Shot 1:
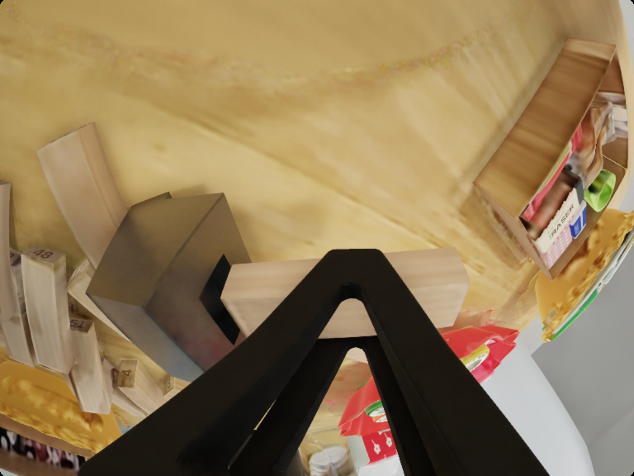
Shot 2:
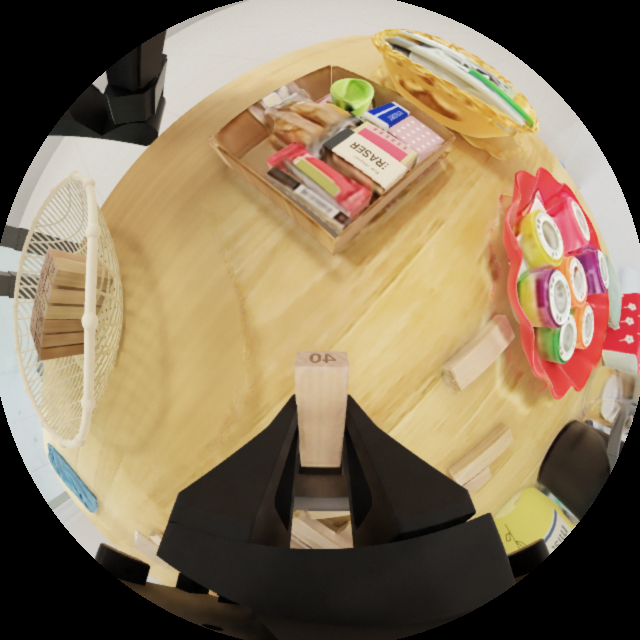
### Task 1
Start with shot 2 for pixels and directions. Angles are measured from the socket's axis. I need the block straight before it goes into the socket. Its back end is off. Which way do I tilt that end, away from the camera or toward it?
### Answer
Toward the camera.

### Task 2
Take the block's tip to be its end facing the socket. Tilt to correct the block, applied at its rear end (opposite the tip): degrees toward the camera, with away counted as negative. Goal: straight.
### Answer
7°

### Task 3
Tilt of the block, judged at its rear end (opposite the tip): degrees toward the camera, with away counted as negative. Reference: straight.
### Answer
-7°
